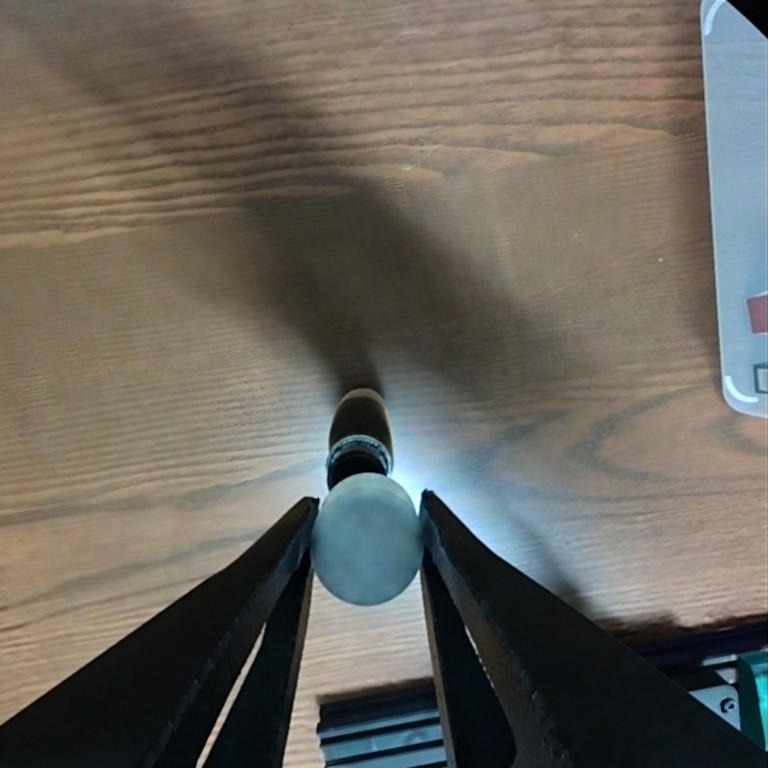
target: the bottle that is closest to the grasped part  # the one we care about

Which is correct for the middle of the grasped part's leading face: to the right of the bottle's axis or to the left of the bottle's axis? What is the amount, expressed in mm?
5 mm right
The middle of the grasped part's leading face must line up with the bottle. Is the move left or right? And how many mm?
5 mm left
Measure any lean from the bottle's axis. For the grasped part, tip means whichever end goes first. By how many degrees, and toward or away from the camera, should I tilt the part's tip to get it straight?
11 degrees, toward the camera.
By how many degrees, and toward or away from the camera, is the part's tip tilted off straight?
11 degrees, away from the camera.
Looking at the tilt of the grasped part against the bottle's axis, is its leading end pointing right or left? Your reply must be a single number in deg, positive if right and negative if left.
0
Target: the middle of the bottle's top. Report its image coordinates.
(356, 480)
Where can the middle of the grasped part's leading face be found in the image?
(368, 523)
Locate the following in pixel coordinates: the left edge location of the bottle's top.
(326, 477)
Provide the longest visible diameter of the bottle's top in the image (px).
62
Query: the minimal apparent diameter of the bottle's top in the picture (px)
59
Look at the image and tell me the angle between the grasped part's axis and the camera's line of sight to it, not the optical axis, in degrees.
20
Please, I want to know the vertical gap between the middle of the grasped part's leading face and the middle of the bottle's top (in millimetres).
30
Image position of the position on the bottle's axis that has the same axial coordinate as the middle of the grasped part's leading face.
(350, 522)
